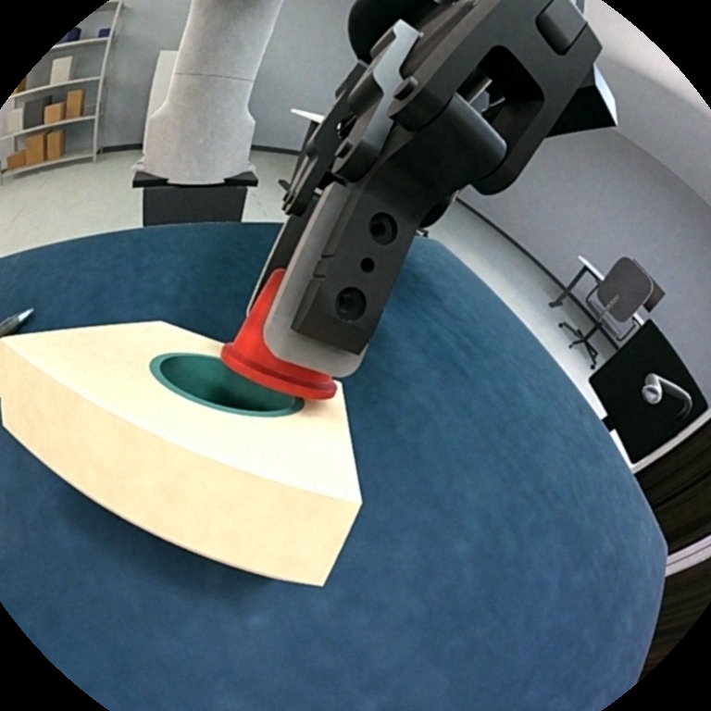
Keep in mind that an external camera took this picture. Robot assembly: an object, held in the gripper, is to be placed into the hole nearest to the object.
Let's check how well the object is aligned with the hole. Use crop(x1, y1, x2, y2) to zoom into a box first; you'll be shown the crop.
crop(110, 210, 500, 600)
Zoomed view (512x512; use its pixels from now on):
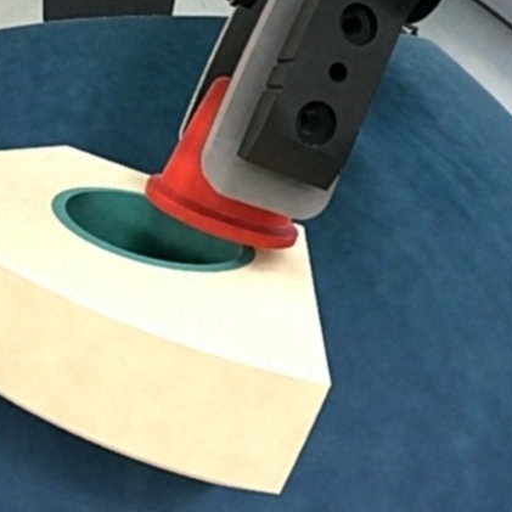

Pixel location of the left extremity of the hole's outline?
(71, 196)

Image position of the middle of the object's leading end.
(220, 214)

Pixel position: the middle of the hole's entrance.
(155, 222)

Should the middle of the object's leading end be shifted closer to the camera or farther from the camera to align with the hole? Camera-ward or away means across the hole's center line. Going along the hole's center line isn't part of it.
closer

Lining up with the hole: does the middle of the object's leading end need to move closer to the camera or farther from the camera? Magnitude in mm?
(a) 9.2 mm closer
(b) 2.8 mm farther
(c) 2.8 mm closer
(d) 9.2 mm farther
c

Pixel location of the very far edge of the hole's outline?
(166, 202)

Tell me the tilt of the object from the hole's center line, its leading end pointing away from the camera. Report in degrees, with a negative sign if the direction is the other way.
-1

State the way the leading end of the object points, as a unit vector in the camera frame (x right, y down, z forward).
[-0.37, 0.93, 0.07]

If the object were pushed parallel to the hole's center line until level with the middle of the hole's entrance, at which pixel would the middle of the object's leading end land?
(214, 235)

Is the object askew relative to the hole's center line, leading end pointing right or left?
left

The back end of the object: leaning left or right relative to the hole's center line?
right
